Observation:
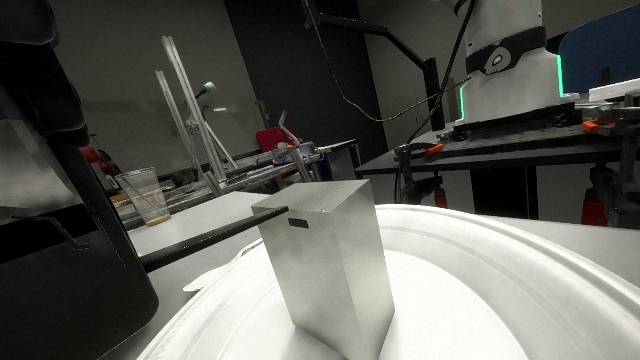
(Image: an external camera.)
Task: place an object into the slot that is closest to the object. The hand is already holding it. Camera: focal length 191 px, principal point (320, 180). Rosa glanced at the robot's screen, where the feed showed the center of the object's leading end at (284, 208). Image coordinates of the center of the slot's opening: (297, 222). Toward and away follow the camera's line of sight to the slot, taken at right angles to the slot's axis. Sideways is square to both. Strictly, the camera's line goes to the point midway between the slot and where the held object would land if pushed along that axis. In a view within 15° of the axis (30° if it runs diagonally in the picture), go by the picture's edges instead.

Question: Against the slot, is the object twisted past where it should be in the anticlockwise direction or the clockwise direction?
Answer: anticlockwise
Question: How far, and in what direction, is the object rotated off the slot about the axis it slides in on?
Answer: 7 degrees counterclockwise
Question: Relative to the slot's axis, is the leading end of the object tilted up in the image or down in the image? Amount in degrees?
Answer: Down, 8°
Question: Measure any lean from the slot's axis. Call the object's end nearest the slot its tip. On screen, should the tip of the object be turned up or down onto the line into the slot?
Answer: up
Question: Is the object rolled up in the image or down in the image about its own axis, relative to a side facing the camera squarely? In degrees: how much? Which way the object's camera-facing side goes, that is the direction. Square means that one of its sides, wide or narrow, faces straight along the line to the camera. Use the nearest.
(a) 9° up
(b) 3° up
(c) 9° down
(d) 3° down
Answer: c
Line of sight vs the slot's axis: 55°
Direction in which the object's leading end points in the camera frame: [0.62, -0.19, 0.76]
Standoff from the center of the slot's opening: 2 mm
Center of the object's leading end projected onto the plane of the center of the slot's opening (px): (288, 205)
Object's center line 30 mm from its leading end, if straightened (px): (210, 252)
